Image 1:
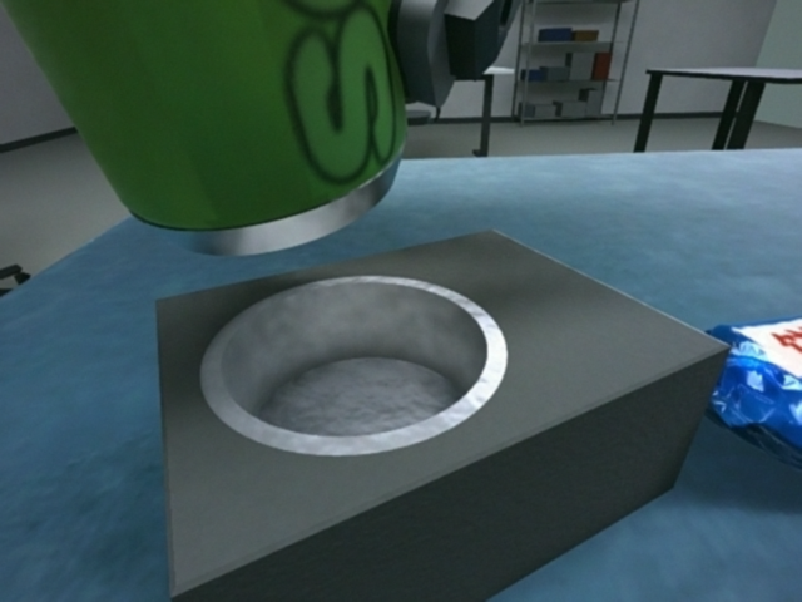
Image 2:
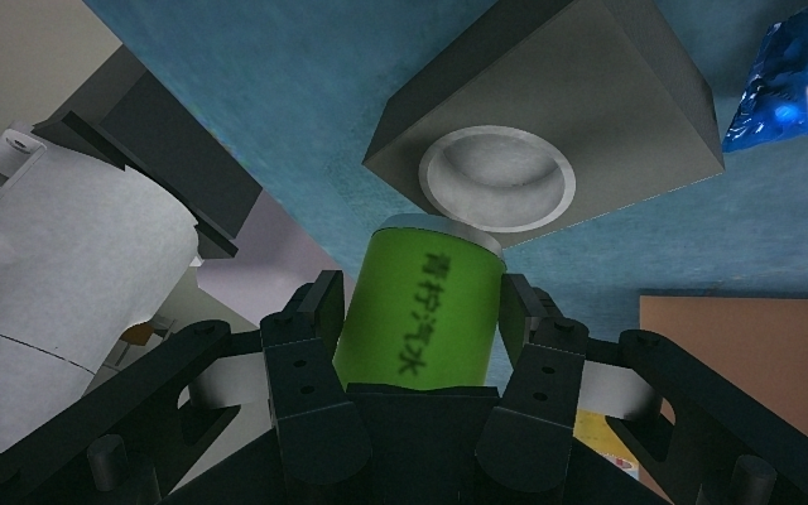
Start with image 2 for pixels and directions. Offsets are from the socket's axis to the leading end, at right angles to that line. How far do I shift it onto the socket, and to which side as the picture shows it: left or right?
15.9 mm to the right
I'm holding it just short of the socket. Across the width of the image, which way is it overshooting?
To the left.
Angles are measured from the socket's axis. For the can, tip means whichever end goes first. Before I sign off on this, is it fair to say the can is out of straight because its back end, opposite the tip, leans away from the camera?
Yes
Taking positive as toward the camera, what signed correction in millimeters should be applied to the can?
-0.7 mm
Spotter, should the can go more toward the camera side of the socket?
No
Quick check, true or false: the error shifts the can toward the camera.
True
